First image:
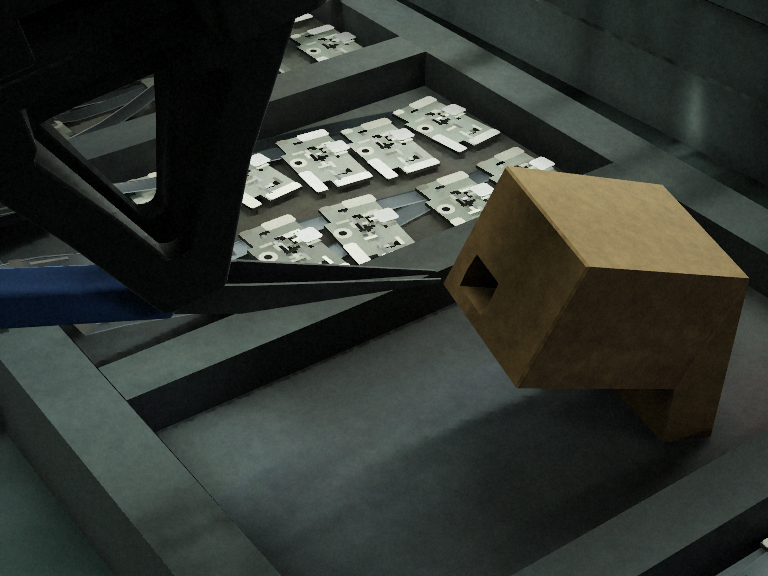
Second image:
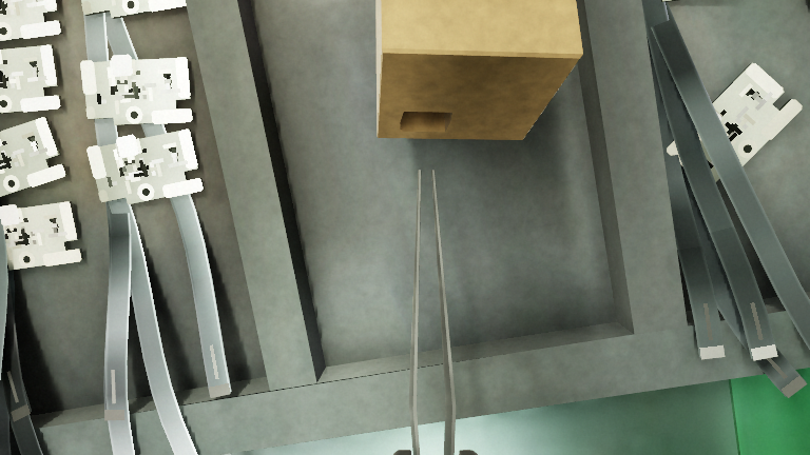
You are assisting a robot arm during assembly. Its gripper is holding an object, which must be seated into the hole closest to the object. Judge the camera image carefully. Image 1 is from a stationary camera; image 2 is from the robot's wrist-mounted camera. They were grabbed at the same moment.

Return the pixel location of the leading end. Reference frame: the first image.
[437, 276]
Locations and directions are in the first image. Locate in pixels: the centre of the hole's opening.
[478, 284]
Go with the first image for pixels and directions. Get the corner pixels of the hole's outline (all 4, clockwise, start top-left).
[476, 253], [499, 284], [481, 316], [458, 284]
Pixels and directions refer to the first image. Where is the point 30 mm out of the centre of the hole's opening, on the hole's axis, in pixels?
[373, 278]
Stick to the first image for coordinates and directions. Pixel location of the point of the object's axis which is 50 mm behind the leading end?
[239, 285]
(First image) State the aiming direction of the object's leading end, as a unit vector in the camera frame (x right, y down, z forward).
[0.86, -0.05, 0.51]
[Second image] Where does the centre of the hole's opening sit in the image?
[425, 122]
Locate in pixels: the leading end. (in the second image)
[426, 170]
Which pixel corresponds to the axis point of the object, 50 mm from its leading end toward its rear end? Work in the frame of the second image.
[431, 403]
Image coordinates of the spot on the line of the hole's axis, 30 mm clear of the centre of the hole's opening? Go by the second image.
[429, 247]
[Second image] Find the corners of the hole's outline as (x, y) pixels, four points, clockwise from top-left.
[401, 111], [453, 112], [446, 132], [398, 131]
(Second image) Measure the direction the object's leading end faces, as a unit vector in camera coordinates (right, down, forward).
[-0.01, -0.99, 0.15]
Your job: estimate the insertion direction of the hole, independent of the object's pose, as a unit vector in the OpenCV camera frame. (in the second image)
[-0.02, -0.96, 0.27]
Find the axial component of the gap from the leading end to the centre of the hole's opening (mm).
12.6 mm
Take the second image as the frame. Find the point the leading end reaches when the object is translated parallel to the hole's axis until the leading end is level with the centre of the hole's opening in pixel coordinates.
[424, 119]
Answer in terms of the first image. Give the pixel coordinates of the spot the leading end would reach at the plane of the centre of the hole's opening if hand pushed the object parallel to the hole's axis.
[480, 278]
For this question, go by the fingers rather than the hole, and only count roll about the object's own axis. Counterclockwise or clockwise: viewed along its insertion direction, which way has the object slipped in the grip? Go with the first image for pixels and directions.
It has slipped clockwise in the grip.
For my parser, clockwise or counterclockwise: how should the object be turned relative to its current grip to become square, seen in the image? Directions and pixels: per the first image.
counterclockwise
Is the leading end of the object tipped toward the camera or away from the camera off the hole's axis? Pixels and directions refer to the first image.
Toward
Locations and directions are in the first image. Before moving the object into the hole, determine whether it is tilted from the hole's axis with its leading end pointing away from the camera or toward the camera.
Toward
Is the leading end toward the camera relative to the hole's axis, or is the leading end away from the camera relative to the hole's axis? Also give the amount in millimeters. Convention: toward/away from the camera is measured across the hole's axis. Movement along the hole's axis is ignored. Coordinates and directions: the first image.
Toward, 0.6 mm
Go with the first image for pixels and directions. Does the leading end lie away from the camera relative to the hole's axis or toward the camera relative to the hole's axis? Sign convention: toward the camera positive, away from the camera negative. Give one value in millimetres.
+0.6
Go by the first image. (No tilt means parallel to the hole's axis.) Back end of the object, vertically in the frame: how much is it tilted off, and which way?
5°, down
